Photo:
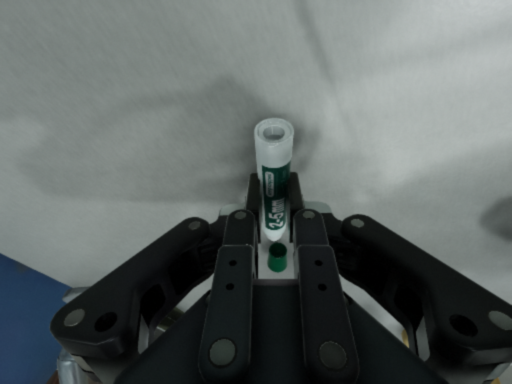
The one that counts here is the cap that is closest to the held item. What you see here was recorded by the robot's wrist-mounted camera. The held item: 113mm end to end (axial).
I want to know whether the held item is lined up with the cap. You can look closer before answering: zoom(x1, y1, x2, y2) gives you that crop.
zoom(220, 190, 320, 290)
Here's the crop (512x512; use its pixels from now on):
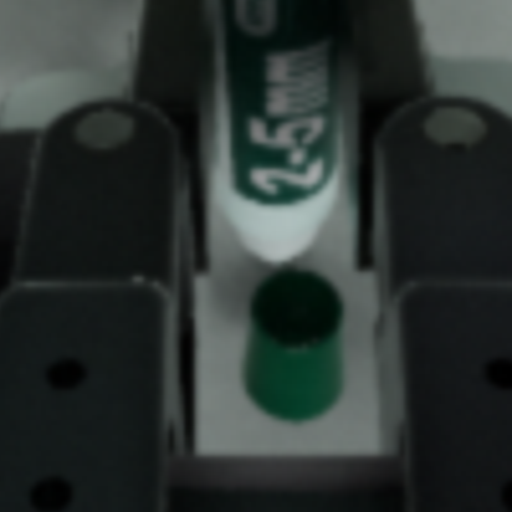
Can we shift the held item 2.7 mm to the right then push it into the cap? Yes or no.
No. Tilt the held item's rear end 6° further from the camera, pivoting on its leading end. Then make that move, and push it straight in.
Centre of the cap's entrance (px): [296, 308]
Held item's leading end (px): [281, 253]
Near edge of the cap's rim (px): [295, 345]
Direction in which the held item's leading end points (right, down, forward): [0.06, 0.59, 0.81]
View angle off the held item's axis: 26°
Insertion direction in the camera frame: [0.04, 0.67, 0.74]
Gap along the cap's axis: 17.1 mm
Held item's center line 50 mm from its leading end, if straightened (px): [287, 47]
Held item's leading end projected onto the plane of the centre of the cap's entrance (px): [280, 308]
